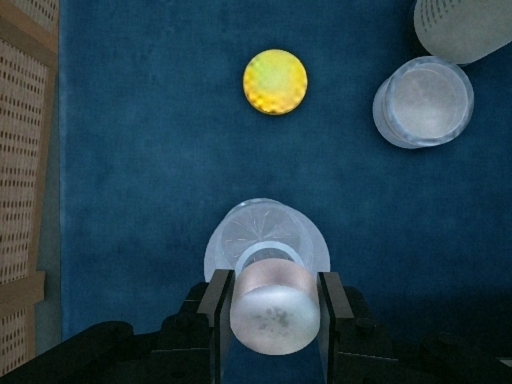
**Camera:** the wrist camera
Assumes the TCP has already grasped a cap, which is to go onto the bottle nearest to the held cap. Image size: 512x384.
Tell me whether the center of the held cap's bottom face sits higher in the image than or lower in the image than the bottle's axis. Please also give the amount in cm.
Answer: Higher, 0.1 cm
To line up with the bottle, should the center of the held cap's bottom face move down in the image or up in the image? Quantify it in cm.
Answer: Down, 0.1 cm
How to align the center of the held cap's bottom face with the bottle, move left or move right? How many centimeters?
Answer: 0.0 cm
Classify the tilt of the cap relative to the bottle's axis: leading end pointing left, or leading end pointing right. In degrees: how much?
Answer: Right, 4 degrees
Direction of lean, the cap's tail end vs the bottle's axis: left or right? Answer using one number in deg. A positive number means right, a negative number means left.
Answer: -4
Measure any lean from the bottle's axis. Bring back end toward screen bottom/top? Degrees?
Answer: Toward screen top, 25°
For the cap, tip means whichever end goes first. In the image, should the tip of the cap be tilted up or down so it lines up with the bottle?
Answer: down
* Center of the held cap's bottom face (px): (275, 293)
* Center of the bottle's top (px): (269, 277)
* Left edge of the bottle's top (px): (233, 277)
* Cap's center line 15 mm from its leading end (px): (274, 322)
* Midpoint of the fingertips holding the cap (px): (275, 304)
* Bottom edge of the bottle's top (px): (269, 313)
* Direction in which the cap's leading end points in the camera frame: [0.05, -0.43, 0.90]
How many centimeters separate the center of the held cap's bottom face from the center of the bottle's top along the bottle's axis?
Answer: Can't tell exactly when looking along the axis: probably 1.5 to 3.5 cm. A look from the side would help.
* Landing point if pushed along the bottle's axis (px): (270, 275)
